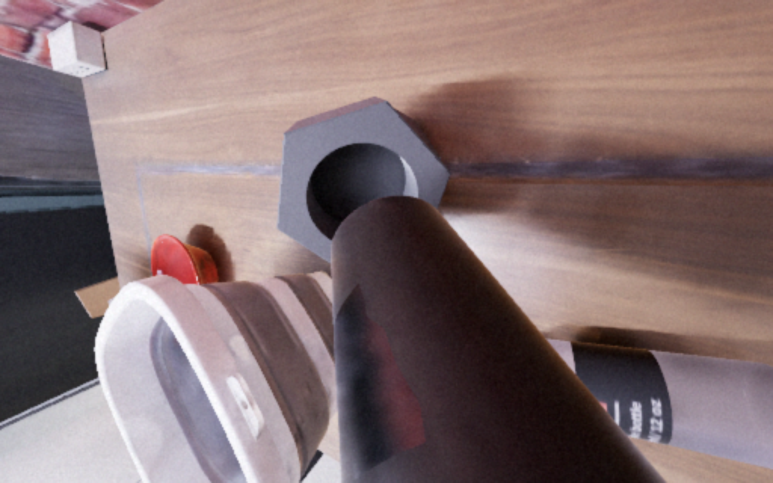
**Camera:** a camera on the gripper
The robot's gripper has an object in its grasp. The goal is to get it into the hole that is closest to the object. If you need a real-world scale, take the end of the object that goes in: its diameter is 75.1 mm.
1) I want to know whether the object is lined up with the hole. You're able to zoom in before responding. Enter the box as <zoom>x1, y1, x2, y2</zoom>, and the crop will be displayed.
<zoom>130, 23, 590, 483</zoom>
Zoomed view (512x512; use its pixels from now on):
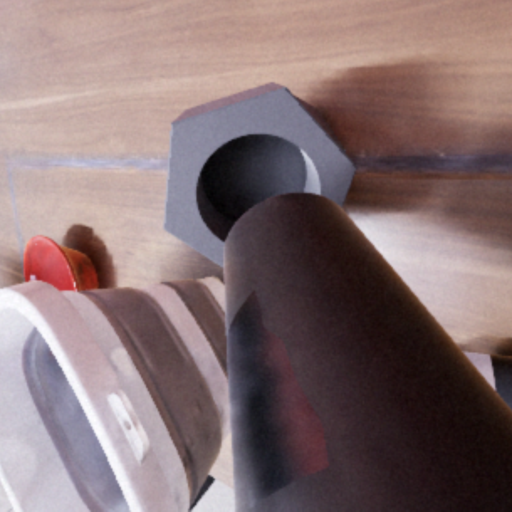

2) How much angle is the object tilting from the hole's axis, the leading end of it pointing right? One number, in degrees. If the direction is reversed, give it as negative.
-3

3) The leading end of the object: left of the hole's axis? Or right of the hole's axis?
right

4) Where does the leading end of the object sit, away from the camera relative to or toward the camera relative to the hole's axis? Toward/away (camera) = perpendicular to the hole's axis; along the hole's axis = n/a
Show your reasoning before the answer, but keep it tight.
Leading end at [288, 246], hole at [260, 198]
Gap along the axis ≈ 34.5 mm
Pushed straight in, it lands at [279, 219]
Its miss has a component of 25.5 px away from the camera
Scale that way ≈ 1.45 px/mm
Offset = 25.5 / 1.45 = 17.6 mm
So: away

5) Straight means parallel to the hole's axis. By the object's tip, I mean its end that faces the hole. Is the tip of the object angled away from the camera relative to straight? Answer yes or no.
no
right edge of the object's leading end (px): [348, 227]
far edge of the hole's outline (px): [275, 248]
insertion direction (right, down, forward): [-0.16, -0.50, 0.85]
